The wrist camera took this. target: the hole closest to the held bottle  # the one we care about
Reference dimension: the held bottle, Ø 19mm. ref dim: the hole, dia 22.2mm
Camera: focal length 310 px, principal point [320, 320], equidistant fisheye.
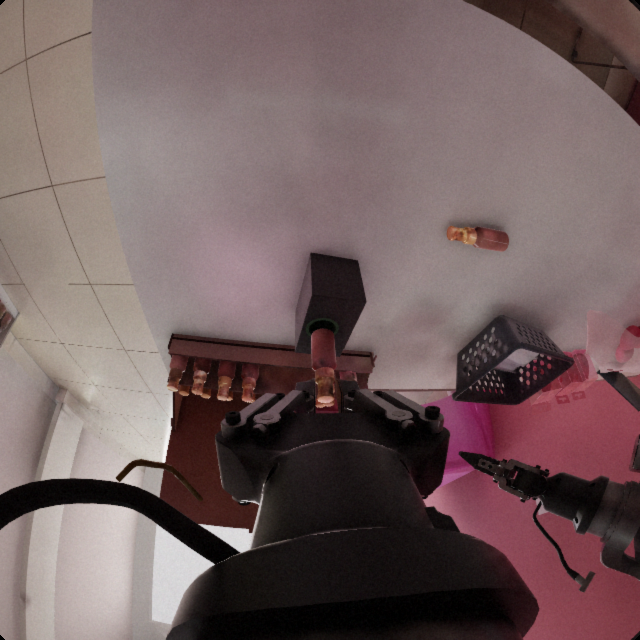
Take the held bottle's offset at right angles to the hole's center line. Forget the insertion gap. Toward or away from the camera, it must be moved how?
Toward the camera
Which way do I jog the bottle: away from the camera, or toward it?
toward
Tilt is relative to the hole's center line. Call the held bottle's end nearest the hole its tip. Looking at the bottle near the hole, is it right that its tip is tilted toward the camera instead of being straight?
Yes
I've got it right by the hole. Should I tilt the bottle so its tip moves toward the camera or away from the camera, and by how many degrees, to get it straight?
Tip away from the camera, 2.6°
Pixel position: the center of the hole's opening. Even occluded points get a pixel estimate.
[322, 329]
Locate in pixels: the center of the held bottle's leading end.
[322, 334]
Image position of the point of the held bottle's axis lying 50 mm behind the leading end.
[325, 389]
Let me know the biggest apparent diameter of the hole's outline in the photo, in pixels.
27 px
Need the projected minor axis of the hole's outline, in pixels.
17 px
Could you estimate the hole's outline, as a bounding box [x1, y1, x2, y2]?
[308, 320, 335, 337]
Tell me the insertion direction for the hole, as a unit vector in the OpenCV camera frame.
[-0.04, -0.75, 0.66]
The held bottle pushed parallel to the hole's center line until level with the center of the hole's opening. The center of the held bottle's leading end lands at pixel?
[322, 330]
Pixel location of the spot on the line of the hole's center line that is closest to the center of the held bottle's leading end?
[322, 332]
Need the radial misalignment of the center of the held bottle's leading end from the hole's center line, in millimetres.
2.0 mm
